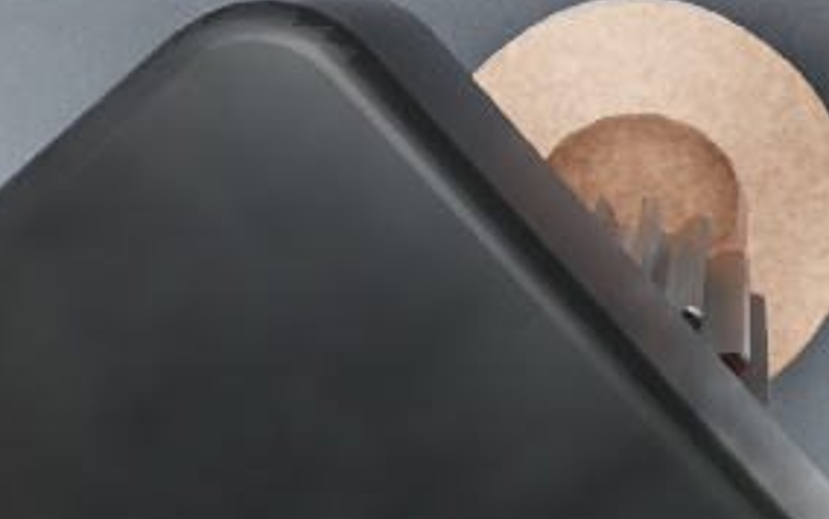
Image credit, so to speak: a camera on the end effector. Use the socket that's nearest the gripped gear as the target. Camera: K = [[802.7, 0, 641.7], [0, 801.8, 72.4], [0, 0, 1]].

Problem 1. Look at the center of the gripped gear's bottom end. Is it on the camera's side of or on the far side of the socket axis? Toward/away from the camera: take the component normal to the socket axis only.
far side

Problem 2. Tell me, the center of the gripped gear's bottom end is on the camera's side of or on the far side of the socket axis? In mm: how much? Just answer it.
far side, 4.2 mm

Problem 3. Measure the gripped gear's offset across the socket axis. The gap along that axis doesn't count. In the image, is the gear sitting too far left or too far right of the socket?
Left

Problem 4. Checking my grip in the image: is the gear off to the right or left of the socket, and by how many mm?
Left, 1.1 mm

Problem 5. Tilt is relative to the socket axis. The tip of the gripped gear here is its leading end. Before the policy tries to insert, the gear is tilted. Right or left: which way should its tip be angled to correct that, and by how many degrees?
Left, 8.1 degrees

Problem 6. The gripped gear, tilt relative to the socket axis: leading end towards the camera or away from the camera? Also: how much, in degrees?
towards, 8.7°

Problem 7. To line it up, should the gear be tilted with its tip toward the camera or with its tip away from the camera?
Tilt it 8.7° with its tip away from the camera.

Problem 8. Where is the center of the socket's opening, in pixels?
(637,222)

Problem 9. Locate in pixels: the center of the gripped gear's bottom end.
(633,312)

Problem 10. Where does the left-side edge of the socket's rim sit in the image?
(523,225)

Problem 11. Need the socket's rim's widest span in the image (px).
225 px

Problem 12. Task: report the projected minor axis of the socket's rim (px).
214 px

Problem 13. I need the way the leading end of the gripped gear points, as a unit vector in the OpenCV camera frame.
[0.12, -0.29, 0.95]

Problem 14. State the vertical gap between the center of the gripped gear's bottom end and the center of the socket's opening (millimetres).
31.0 mm

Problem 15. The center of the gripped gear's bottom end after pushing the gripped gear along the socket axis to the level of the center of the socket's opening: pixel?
(632,243)
